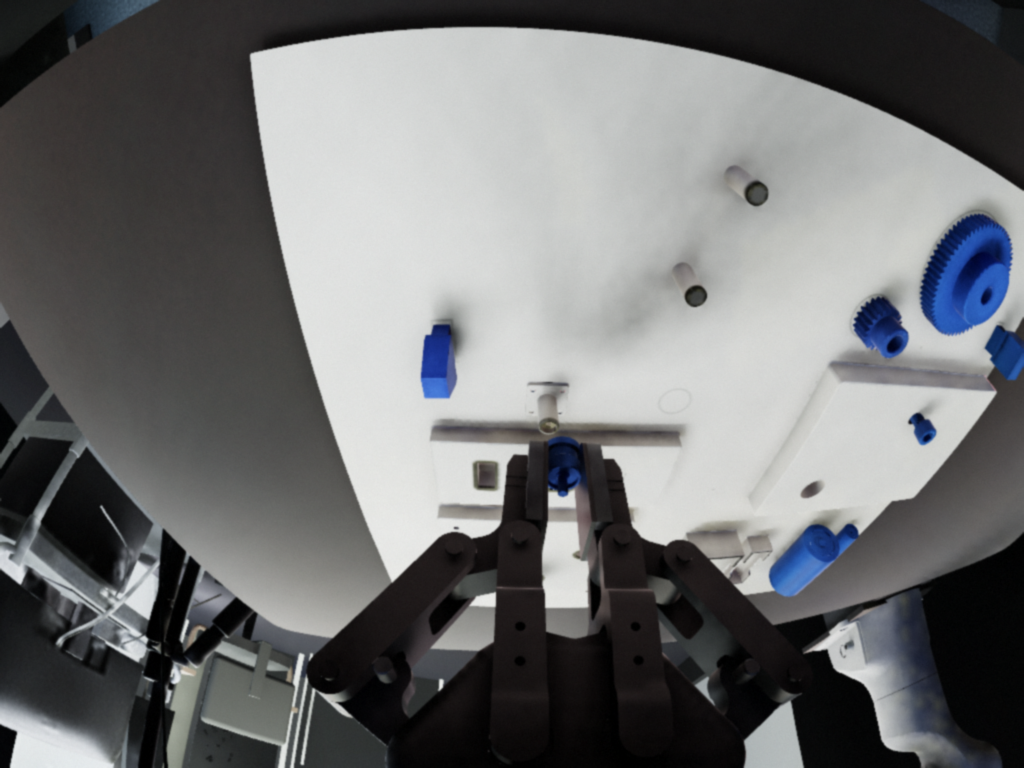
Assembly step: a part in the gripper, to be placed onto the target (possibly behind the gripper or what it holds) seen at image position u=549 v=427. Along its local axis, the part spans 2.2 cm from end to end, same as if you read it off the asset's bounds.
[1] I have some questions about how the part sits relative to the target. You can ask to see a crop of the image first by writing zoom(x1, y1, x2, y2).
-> zoom(510, 380, 640, 510)
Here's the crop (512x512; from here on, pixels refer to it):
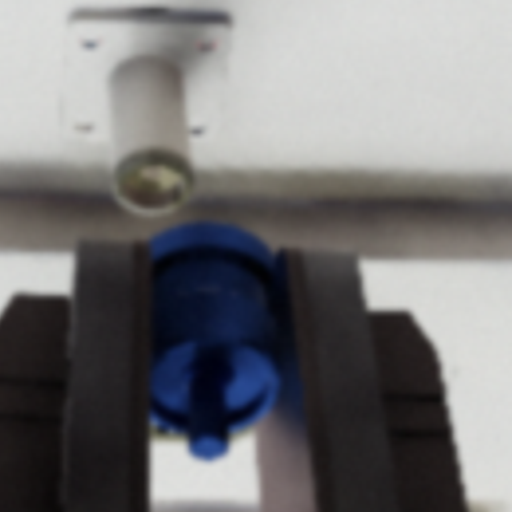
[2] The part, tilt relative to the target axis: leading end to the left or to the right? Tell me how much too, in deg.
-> Right, 2°
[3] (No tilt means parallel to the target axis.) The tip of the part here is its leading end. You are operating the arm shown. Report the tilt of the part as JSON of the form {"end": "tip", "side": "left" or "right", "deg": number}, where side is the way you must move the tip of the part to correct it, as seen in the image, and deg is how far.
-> {"end": "tip", "side": "left", "deg": 2}
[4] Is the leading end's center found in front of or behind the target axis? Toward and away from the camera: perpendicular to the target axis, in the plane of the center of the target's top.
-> In front
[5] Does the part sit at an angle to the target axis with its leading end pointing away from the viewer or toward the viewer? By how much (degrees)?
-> Away, 6°
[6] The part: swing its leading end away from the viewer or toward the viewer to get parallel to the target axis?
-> Toward
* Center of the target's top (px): (154, 188)
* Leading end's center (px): (204, 271)
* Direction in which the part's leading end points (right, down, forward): [0.05, -0.59, 0.81]
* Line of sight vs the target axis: 47°
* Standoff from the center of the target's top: 14.0 mm
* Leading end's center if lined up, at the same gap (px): (160, 295)
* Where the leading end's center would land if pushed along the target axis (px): (195, 164)
